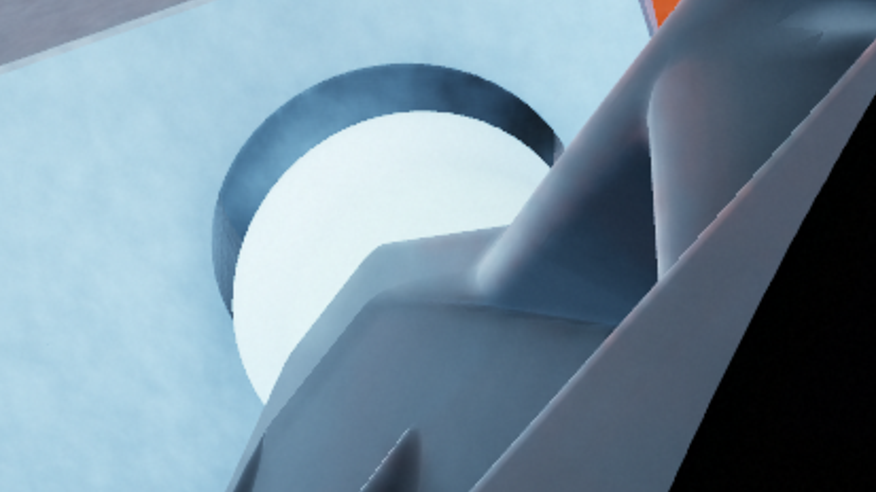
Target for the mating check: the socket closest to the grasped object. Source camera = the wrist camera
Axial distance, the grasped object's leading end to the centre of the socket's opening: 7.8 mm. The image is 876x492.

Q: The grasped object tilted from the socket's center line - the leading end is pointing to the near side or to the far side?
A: far side
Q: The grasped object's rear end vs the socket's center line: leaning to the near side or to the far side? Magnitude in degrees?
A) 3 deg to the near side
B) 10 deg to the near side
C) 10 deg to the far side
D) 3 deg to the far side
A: B
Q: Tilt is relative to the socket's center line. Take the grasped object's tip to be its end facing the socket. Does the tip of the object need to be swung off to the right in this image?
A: Yes.
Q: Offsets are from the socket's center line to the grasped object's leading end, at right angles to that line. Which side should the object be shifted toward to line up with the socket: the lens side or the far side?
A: the lens side
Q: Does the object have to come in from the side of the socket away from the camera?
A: Yes
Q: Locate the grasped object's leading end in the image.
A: [412, 289]
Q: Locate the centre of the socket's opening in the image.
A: [401, 239]
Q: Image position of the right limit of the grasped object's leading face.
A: [582, 246]
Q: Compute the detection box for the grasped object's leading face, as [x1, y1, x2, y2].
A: [230, 109, 584, 466]
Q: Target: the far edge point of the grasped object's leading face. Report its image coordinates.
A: [448, 458]
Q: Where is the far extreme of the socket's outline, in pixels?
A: [430, 402]
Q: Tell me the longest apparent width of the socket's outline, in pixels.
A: 378
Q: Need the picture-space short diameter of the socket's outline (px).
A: 338
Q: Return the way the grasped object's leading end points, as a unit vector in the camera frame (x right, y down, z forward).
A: [-0.27, -0.10, 0.96]
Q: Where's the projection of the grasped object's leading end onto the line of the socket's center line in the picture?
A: [408, 282]
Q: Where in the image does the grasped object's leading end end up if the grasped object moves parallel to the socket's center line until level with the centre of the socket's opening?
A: [404, 246]
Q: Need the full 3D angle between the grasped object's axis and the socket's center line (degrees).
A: 15
